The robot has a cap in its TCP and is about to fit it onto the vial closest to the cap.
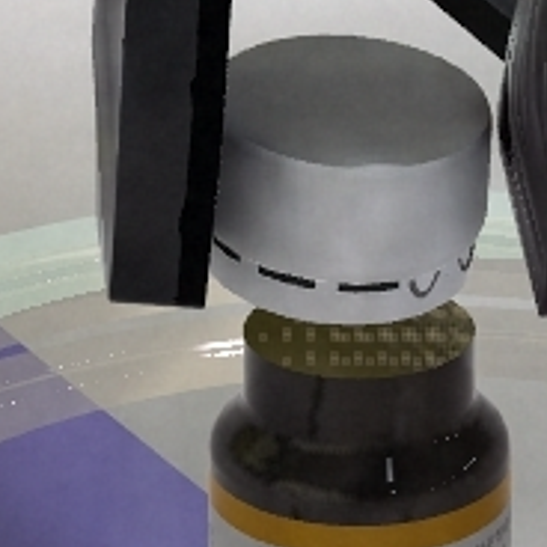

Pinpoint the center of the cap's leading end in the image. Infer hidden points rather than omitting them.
(335, 253)

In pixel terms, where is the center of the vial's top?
(359, 328)

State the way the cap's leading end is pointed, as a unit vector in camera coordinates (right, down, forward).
[-0.08, 0.87, 0.49]

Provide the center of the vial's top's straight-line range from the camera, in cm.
26.8 cm

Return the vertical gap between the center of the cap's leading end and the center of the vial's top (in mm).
8.8 mm

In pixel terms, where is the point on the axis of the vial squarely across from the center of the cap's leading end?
(358, 224)

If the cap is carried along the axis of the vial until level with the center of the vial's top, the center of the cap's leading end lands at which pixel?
(336, 359)

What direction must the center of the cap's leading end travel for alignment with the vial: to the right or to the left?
right

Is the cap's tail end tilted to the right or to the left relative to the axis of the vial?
right

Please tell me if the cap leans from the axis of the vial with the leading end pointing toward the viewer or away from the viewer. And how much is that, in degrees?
away, 7°

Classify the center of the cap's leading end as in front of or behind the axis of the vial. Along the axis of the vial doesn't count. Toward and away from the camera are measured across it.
in front
